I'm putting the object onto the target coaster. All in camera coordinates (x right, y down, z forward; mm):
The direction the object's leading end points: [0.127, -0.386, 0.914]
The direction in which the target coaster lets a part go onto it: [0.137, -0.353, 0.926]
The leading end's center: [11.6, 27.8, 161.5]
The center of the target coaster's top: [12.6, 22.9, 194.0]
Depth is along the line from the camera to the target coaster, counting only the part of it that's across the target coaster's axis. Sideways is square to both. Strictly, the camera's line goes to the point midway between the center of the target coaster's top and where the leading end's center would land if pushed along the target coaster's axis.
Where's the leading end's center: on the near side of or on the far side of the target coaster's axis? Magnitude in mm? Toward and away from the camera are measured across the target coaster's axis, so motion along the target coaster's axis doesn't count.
near side, 7 mm

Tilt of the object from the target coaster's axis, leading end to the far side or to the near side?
near side

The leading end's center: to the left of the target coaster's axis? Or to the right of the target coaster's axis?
right

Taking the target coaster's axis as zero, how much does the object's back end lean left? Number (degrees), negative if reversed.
-1
